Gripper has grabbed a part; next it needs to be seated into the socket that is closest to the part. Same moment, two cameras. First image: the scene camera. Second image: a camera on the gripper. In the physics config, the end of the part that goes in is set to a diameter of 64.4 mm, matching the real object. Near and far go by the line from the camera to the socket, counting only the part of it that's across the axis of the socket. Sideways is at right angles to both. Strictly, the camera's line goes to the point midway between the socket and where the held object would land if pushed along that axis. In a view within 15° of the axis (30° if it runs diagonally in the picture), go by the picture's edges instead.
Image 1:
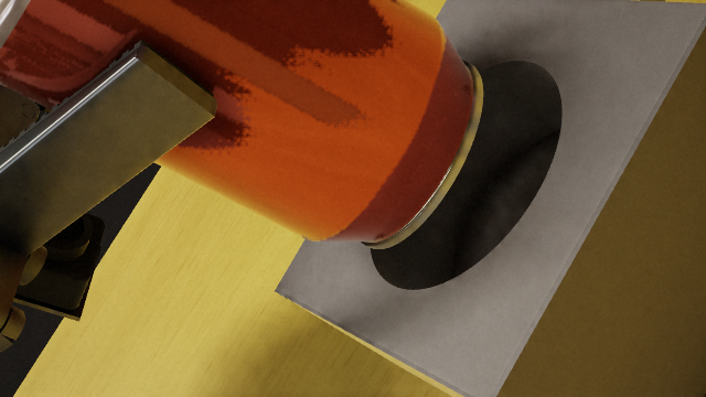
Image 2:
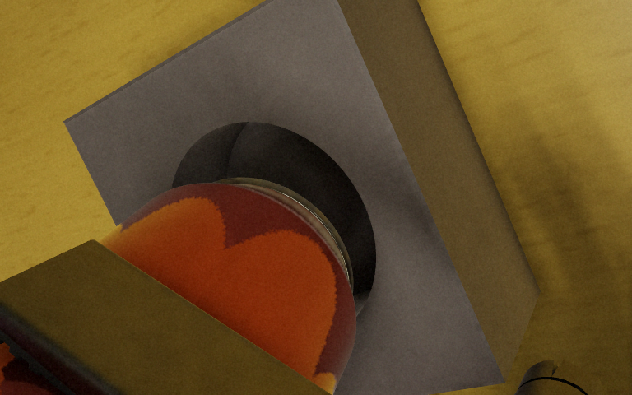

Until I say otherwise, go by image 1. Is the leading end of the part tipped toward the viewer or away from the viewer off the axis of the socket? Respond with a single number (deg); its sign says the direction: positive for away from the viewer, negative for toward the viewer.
-6
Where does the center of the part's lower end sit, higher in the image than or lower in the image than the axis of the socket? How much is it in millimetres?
Lower, 2.7 mm
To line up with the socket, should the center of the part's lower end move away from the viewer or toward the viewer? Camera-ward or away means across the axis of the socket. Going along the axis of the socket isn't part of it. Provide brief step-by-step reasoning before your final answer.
Image 1: leading end at (419, 155), socket at (460, 172)
Image 2: leading end at (259, 267), socket at (265, 238)
Let g be the gap along the axis, d the offset away from image 1's camera, and s the offset downward in image 1
s ≈ 2.7 mm
In image 1 it looks 11.0 mm out along the axis: 0.85 g + 0.52 d = 11.0
In image 2 it looks 5.4 mm across the axis (down is positive): 0.91 d + 0.41 s = 5.4
Solving: g = 10.1 mm, d = 4.7 mm
Answer: Toward
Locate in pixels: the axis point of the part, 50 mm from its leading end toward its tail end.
(252, 63)
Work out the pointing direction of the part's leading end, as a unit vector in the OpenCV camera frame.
[0.82, 0.44, 0.37]
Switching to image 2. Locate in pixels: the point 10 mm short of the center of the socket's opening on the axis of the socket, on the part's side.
(246, 251)
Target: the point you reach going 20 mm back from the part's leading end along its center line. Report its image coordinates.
(227, 307)
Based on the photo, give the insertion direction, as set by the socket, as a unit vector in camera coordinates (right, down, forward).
[0.45, -0.32, 0.83]
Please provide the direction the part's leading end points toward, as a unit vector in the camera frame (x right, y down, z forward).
[0.32, -0.41, 0.85]
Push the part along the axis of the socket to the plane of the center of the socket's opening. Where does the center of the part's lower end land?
(277, 252)
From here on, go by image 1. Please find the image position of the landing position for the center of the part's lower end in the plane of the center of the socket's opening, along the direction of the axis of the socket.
(446, 175)
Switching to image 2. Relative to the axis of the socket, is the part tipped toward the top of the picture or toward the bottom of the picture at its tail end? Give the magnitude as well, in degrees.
Down, 8°
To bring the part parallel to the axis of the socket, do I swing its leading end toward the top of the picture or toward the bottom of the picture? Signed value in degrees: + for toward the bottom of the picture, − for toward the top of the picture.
8
